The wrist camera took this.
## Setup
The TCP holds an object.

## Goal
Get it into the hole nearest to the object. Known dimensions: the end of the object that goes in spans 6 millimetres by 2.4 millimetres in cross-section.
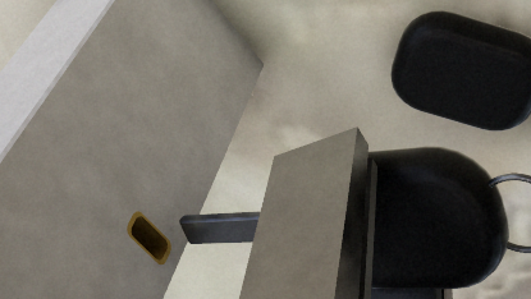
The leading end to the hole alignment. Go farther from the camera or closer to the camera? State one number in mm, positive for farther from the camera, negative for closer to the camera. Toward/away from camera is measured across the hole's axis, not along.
-6
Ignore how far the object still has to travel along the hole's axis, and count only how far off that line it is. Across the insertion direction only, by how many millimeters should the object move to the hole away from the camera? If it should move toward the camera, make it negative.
-6 mm
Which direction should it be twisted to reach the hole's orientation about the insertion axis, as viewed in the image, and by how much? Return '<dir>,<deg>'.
counterclockwise,13
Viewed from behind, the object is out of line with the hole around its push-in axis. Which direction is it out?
Clockwise
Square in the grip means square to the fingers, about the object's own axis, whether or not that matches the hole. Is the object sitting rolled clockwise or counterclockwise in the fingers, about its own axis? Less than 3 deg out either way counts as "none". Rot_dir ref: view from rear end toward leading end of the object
Clockwise
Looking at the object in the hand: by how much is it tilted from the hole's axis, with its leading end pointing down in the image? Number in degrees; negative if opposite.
-15
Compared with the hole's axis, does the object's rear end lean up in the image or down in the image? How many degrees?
15 deg down
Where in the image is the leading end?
(185,229)
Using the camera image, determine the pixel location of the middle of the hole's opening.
(149,238)
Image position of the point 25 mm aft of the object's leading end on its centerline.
(291,225)
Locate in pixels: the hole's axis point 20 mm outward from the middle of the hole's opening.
(228,206)
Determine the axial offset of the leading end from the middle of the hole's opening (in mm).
4
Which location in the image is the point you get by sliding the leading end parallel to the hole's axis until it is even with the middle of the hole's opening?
(169,236)
